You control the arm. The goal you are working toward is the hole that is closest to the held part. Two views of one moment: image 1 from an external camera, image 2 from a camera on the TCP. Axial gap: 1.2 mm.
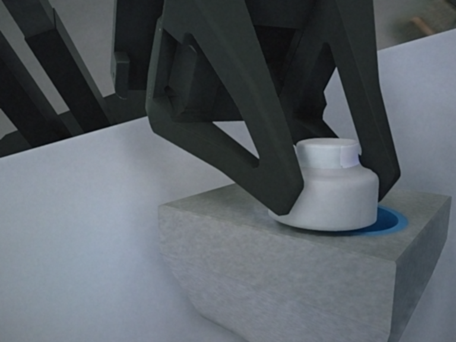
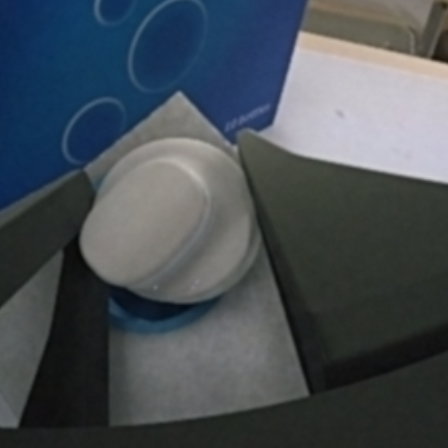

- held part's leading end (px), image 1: (320, 215)
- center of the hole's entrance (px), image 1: (340, 214)
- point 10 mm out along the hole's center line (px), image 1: (342, 185)
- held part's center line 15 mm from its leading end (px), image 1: (322, 169)
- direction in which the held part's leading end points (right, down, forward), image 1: [0.00, 0.99, 0.16]
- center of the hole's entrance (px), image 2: (146, 244)
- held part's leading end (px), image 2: (185, 227)
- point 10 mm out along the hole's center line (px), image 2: (132, 236)
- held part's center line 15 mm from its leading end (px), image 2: (168, 214)
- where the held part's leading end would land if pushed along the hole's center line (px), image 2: (186, 228)
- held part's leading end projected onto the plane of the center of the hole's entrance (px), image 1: (320, 219)
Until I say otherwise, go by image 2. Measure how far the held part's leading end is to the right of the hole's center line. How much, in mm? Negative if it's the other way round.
9.1
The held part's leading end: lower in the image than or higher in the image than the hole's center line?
higher
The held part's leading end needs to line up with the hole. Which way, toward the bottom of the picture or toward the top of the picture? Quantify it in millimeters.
3.4 mm down
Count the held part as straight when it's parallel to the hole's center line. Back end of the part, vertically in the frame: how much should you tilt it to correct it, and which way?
1.6°, up
